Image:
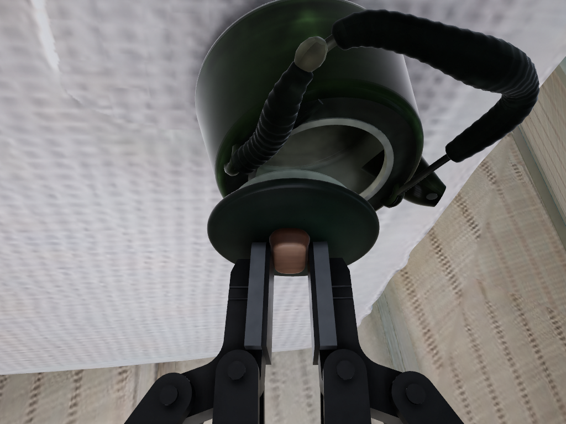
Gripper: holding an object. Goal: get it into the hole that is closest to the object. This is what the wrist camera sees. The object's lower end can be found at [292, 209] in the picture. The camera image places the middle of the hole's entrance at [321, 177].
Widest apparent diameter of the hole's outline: 135 px
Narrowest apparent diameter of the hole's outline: 88 px
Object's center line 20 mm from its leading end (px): [293, 255]
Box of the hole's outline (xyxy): [255, 125, 387, 217]
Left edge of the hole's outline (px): [256, 193]
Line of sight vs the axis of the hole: 50°
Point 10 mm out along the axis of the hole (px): [326, 196]
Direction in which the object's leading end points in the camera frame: [0.01, -0.81, 0.59]
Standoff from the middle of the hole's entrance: 14.1 mm
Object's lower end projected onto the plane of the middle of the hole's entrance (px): [287, 182]
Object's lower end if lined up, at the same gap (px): [328, 204]
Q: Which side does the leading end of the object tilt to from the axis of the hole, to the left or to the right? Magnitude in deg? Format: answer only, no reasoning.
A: Right, 9°
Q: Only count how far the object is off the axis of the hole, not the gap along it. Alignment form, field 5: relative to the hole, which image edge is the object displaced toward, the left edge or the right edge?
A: Left edge
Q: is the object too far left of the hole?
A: yes
